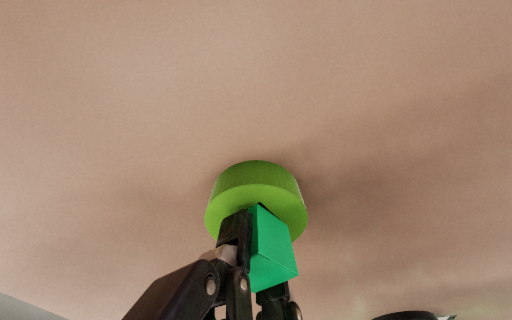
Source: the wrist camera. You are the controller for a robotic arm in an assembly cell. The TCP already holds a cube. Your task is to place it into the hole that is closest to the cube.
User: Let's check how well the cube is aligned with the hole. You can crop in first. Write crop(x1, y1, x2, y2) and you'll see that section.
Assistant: crop(200, 170, 320, 290)
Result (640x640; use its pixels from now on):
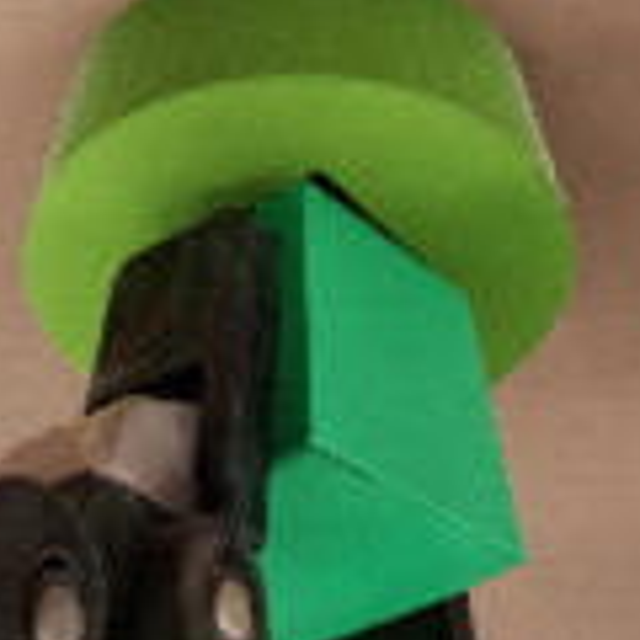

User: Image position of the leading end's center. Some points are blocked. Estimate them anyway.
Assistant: (300, 298)

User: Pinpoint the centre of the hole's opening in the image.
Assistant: (299, 290)

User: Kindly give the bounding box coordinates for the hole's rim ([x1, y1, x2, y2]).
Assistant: [128, 168, 467, 390]

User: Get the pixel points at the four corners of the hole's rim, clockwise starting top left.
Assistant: (128, 279), (319, 168), (467, 300), (283, 390)

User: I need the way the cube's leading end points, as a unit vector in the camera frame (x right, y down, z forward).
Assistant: [-0.03, -0.51, 0.86]

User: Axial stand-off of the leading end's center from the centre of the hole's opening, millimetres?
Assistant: 2.6 mm

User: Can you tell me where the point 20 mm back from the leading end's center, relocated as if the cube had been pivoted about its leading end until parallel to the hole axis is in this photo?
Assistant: (301, 434)

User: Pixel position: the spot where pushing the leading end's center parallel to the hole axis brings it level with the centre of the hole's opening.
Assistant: (300, 283)

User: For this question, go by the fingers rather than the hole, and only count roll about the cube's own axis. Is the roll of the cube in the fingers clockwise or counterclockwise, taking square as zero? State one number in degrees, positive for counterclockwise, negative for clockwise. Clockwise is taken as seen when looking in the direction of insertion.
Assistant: 7

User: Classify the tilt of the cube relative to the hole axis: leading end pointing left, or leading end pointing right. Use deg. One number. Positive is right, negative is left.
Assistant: -1

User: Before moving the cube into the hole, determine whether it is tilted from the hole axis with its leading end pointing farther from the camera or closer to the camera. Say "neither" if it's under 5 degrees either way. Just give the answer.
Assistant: neither

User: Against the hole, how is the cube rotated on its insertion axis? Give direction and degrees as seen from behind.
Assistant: Anticlockwise 5°
